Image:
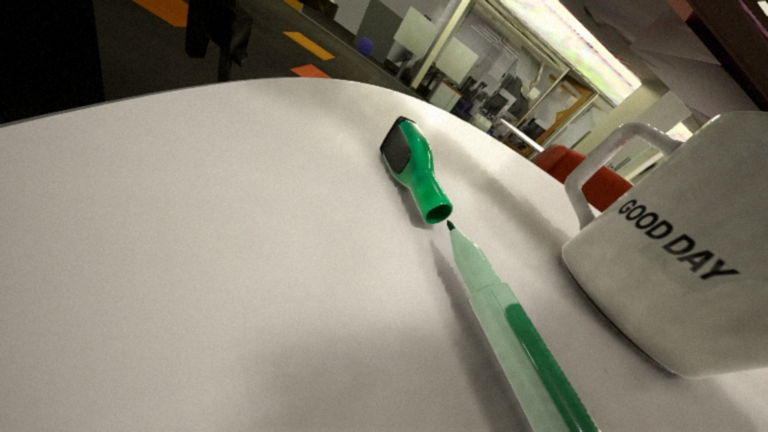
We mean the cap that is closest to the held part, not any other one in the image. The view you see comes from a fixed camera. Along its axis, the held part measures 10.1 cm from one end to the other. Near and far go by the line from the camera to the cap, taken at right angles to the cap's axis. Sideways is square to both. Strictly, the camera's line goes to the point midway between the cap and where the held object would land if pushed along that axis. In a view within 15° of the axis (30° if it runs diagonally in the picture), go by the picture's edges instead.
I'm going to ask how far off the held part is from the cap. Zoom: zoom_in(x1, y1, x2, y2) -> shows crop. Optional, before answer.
zoom_in(380, 170, 500, 290)
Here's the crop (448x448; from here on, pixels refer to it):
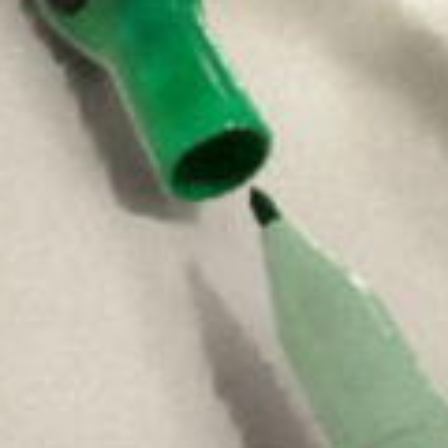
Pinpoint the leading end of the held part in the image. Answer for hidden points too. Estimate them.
(249, 183)
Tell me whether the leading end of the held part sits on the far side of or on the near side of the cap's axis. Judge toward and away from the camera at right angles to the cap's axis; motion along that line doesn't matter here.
near side
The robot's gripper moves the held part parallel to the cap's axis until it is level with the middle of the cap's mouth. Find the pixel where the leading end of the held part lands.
(231, 150)
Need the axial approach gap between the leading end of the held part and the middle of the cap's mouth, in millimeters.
4 mm
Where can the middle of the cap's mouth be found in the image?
(218, 165)
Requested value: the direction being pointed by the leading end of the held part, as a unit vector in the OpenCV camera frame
[-0.25, -0.73, 0.63]
